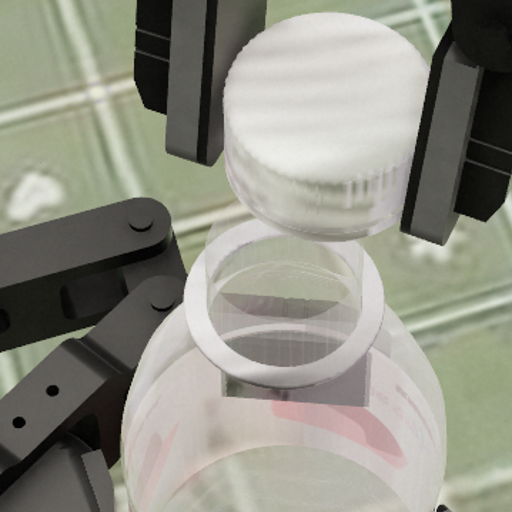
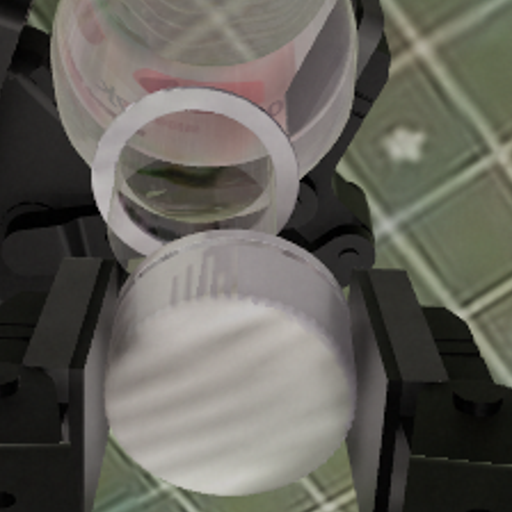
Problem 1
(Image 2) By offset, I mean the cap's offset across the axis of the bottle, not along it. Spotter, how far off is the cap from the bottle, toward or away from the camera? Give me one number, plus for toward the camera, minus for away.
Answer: +2 mm

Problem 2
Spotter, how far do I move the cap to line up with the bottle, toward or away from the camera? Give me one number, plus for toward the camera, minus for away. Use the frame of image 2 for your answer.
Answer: -2 mm

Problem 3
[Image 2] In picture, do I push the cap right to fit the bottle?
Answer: No
